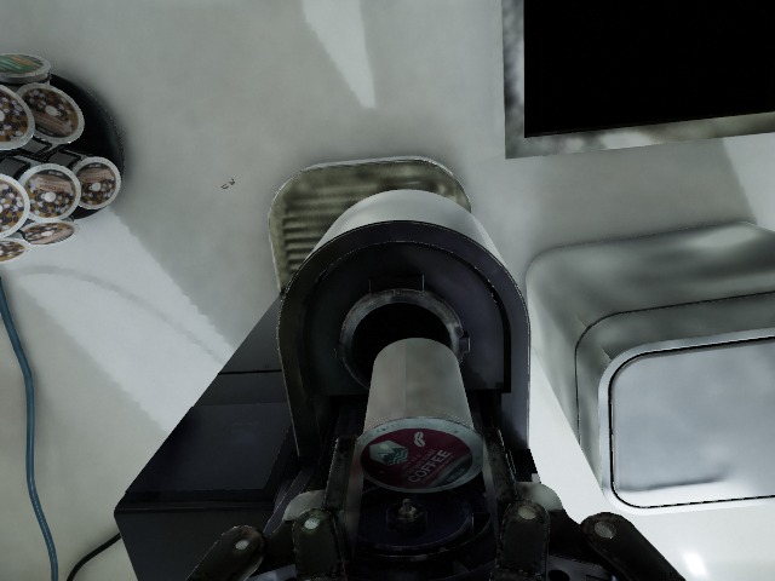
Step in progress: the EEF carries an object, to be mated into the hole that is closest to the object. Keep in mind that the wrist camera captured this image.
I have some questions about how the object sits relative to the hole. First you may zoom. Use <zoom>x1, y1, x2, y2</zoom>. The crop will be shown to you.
<zoom>280, 280, 540, 540</zoom>
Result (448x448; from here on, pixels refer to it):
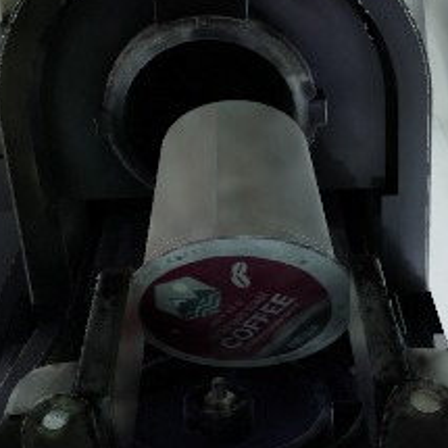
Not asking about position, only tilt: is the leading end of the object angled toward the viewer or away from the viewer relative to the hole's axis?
toward
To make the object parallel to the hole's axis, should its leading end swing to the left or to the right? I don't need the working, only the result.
right
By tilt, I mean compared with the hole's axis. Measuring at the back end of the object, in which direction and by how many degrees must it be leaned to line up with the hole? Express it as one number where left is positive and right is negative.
+2.8°
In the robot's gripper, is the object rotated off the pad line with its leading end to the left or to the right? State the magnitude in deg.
0.0 degrees
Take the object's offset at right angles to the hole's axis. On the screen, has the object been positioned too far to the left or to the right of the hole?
It has been positioned too far to the right.
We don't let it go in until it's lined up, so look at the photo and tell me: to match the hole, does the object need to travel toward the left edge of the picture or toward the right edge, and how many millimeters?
Toward the left edge, 6.7 mm
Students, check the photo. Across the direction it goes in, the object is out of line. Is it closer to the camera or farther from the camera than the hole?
Farther
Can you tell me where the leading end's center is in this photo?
(234, 150)
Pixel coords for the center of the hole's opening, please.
(209, 120)
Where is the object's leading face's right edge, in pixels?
(307, 151)
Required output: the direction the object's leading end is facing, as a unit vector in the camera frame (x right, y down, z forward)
[0.01, -0.63, 0.78]
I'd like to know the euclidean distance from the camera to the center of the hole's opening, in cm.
21.8 cm
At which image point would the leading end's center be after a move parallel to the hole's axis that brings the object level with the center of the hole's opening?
(234, 132)
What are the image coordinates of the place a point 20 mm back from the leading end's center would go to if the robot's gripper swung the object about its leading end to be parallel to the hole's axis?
(233, 193)
